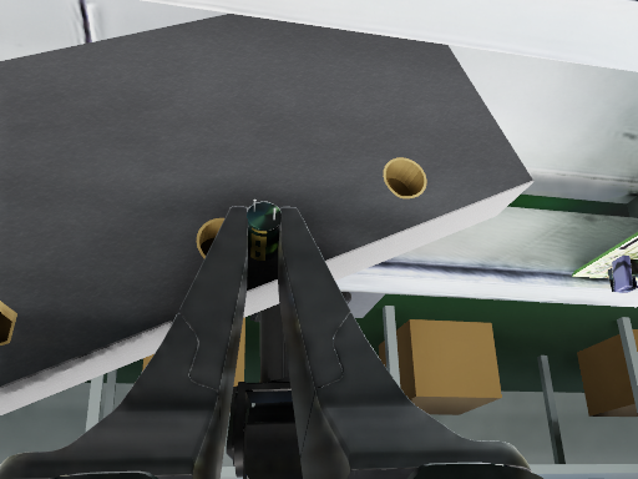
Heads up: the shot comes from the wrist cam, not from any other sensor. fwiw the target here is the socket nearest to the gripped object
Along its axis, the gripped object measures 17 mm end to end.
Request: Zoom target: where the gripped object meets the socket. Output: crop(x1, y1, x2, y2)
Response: crop(130, 140, 340, 350)
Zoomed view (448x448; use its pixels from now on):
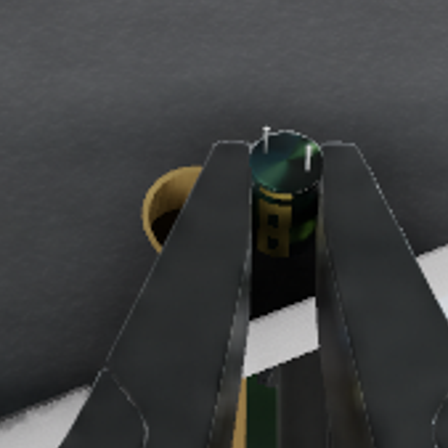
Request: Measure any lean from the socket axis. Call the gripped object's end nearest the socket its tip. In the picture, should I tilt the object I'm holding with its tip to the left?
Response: Yes
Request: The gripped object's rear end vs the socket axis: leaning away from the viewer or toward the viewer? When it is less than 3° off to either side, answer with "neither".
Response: Away
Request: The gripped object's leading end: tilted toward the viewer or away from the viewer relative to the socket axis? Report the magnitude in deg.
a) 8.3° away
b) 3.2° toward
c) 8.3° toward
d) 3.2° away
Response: c
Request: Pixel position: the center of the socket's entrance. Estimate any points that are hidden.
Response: (197,217)
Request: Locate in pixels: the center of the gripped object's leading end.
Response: (282,229)
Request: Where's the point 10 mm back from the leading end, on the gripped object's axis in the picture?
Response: (285,178)
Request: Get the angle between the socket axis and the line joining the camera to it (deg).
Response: 24.4°
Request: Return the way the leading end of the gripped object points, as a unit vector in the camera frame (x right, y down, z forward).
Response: [-0.10, 0.57, 0.82]
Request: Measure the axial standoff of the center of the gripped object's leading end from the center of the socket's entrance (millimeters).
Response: 4.2 mm
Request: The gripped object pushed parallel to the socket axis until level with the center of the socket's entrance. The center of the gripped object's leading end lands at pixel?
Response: (277,243)
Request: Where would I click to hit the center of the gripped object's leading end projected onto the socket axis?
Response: (201,202)
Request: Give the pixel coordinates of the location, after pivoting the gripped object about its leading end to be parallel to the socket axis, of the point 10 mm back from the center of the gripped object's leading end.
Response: (297,193)
